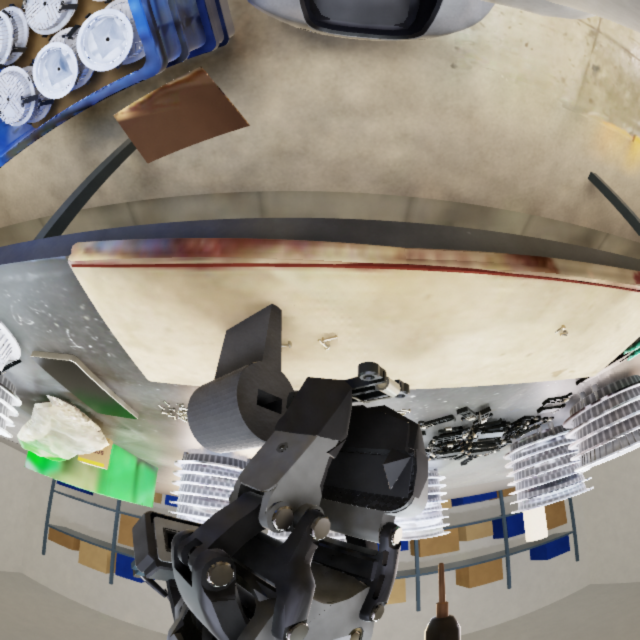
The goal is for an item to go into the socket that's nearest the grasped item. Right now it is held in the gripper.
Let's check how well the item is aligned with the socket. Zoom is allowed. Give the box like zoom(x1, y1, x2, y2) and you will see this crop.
zoom(170, 290, 390, 510)
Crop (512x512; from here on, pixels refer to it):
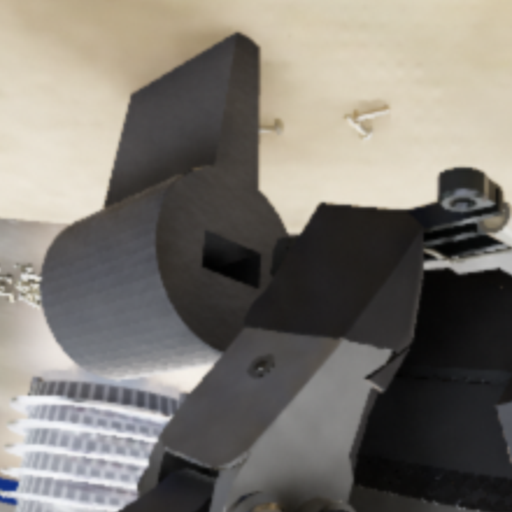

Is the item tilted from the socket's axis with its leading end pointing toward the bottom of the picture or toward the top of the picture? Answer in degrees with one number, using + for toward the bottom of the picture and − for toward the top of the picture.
-5

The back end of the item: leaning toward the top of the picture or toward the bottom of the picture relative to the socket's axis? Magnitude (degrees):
down, 5°

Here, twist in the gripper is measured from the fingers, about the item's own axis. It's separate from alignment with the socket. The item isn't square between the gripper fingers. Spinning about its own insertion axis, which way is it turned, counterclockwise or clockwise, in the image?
counterclockwise

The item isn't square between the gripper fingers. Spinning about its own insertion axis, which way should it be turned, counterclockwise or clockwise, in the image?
clockwise

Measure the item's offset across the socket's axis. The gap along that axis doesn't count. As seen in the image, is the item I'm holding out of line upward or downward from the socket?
downward

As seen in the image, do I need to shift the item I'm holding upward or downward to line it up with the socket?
upward

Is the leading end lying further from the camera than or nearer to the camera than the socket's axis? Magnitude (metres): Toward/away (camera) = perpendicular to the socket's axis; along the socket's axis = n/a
nearer, 0.003 m

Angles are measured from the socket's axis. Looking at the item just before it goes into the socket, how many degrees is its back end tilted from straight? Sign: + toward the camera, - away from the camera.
+4°
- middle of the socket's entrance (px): [232, 260]
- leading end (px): [297, 267]
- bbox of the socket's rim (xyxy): [201, 229, 261, 289]
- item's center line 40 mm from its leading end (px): [478, 232]
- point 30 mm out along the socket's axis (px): [342, 223]
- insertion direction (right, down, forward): [-0.78, 0.38, 0.50]
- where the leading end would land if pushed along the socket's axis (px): [231, 287]
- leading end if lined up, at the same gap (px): [298, 238]
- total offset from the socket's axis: 0.006 m
